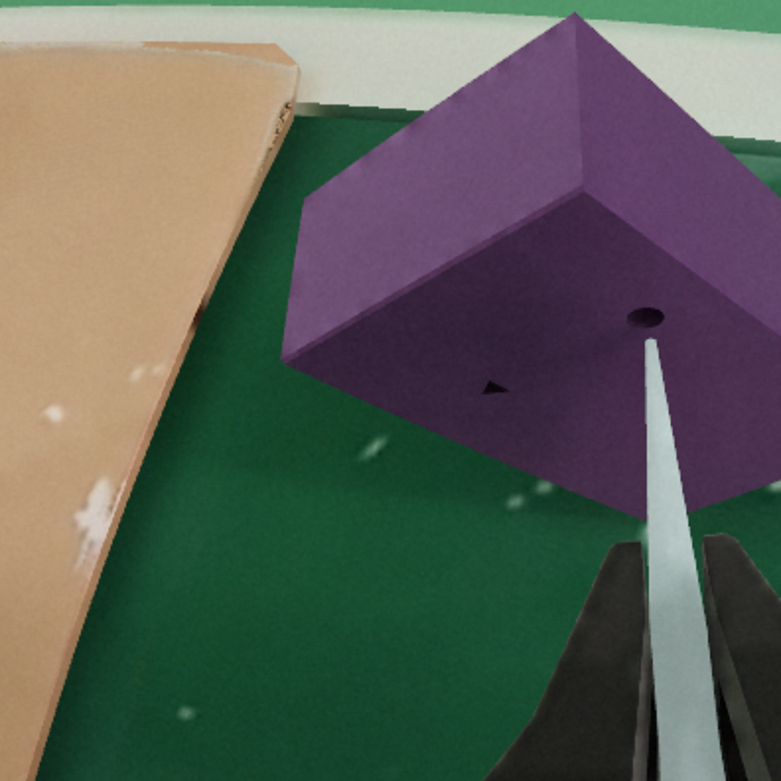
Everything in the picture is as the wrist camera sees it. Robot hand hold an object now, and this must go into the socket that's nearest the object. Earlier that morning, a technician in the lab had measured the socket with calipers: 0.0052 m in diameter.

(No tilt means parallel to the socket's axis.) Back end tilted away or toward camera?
toward
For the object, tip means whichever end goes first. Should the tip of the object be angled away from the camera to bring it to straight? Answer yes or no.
no
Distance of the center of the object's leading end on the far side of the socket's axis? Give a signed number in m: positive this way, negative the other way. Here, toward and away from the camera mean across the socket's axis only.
0.0005
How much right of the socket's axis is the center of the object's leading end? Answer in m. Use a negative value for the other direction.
0.0004
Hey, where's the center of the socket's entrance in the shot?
[645, 318]
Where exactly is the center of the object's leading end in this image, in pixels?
[650, 342]
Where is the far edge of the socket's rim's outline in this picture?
[646, 328]
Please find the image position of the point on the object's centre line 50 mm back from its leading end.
[685, 704]
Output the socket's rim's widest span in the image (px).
39 px
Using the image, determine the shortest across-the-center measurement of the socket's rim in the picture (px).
21 px
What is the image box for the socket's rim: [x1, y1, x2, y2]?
[625, 307, 664, 328]
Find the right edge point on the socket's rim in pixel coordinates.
[664, 316]
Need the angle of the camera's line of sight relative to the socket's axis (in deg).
58°
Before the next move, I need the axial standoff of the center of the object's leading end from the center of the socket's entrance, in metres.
0.0035 m
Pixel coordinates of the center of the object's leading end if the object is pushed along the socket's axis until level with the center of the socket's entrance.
[648, 319]
